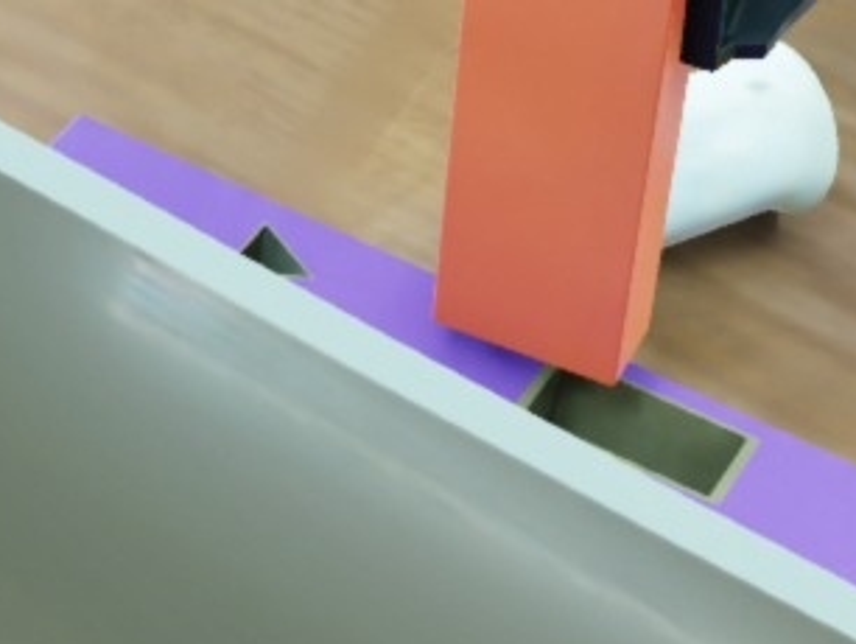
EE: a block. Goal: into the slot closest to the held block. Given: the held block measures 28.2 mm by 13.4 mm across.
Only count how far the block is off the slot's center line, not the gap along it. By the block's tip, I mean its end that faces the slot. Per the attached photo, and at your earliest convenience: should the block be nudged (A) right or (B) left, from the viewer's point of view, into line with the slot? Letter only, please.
A

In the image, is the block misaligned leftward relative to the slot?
Yes

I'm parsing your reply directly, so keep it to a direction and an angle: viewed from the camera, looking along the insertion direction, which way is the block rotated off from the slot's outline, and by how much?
counterclockwise 3°

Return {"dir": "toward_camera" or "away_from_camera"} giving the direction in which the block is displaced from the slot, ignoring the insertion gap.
{"dir": "away_from_camera"}

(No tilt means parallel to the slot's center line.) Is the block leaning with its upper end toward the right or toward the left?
Its upper end is leaning toward the left.

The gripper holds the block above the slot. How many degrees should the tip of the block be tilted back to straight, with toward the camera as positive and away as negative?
+3°

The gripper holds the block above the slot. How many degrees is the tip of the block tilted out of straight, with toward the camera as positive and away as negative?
-3°

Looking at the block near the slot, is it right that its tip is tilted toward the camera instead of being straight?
No
